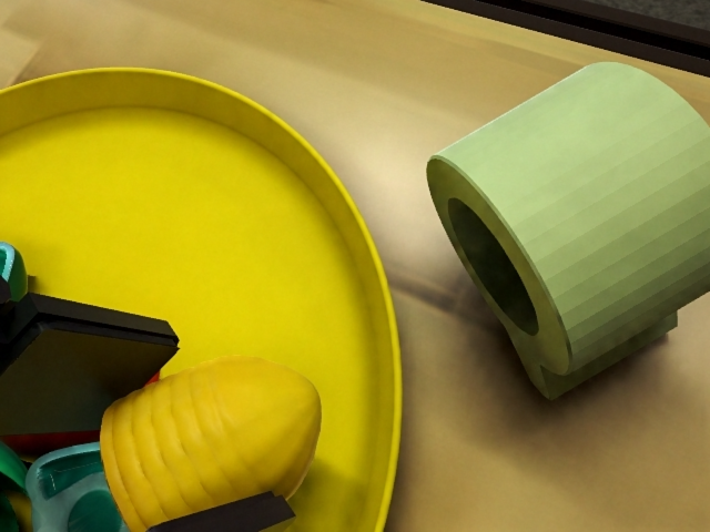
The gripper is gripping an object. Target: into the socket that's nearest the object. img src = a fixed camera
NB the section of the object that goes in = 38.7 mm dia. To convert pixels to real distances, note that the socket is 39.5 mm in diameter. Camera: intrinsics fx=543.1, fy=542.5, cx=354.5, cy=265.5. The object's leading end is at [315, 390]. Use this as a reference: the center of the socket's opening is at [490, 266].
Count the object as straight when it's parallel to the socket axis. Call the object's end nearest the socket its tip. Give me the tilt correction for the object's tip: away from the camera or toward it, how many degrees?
Toward the camera, 3°

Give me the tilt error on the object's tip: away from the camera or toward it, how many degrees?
Away from the camera, 3°

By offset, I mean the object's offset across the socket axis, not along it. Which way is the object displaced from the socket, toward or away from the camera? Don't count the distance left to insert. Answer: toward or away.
toward

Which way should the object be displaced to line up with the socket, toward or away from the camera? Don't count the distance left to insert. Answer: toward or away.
away

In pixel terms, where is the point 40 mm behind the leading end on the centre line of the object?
[162, 478]

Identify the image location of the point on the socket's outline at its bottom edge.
[533, 336]

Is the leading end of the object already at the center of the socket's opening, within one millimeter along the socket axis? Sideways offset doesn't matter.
No

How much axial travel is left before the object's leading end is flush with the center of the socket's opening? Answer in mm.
51.4 mm

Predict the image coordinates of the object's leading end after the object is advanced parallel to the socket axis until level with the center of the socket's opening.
[505, 278]
